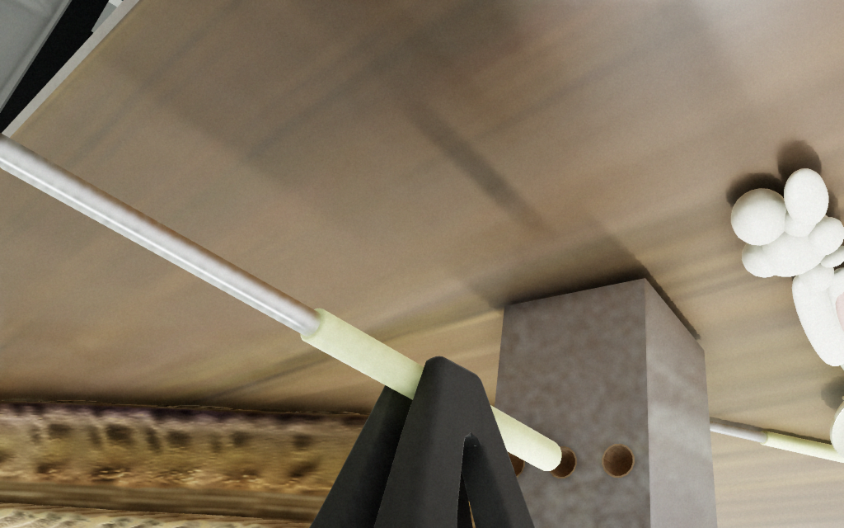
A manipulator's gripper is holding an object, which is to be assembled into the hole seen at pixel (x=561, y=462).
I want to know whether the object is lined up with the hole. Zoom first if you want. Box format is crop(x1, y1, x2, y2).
crop(480, 308, 700, 528)
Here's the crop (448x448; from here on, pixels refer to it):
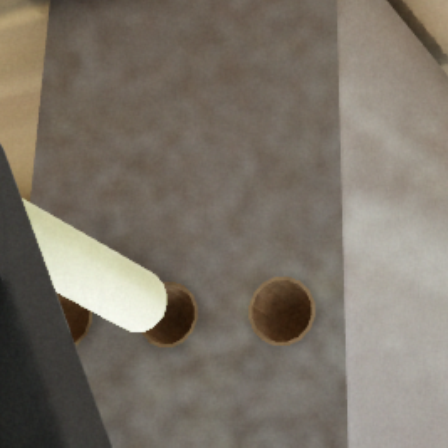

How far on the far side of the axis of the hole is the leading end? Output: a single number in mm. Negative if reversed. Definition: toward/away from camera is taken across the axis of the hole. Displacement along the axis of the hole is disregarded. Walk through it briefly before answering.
Leading end at x=148, y=306, hole at x=167, y=314
Gap along the axis ≈ 21.0 mm
Pushed straight in, it lands at x=225, y=354
Its miss has a component of 69.7 px towards the camera
Scale that way ≈ 6.94 px/mm
Offset = 69.7 / 6.94 = 10.0 mm
Answer: -10.0
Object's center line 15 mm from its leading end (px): x=80, y=268
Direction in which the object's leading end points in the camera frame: [0.63, 0.47, 0.62]
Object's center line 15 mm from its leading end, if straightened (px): x=84, y=266
